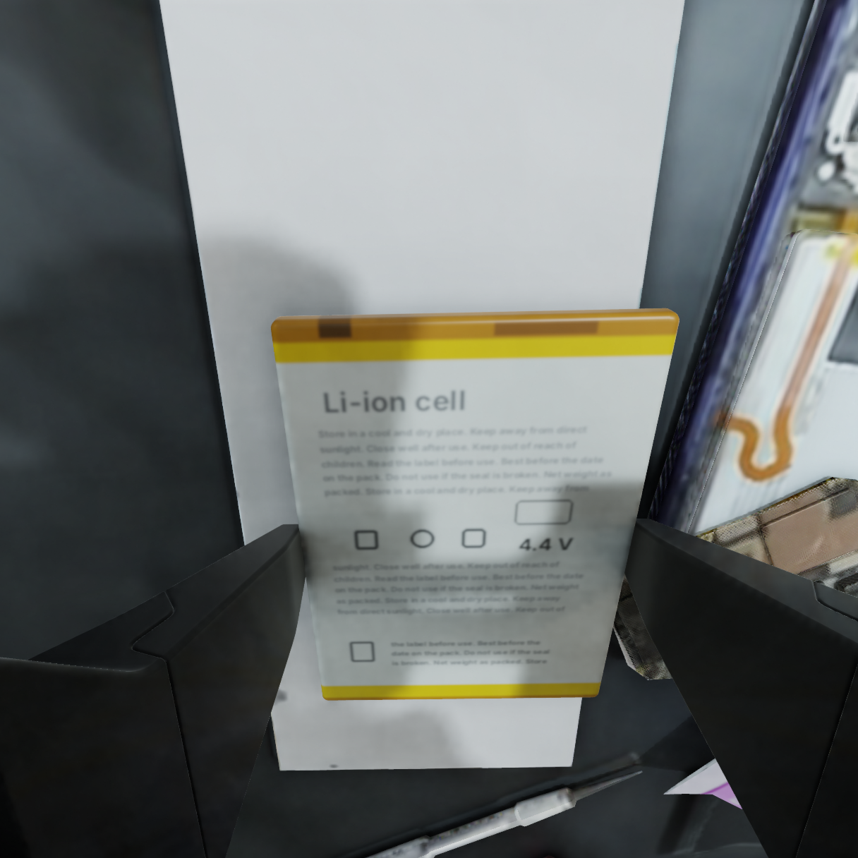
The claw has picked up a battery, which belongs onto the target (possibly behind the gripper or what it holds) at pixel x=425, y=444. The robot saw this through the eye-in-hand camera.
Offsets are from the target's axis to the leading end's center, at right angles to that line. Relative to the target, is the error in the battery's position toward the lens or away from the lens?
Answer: Away from the lens
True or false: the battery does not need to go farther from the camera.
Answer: True
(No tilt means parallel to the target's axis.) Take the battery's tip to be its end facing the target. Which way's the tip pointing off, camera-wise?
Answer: Toward the camera.
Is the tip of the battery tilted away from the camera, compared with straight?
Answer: No
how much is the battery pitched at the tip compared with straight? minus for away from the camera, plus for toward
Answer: +5.3°
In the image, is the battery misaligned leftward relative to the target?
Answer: No
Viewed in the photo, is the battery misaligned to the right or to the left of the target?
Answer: Right
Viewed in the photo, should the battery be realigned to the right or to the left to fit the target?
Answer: Left
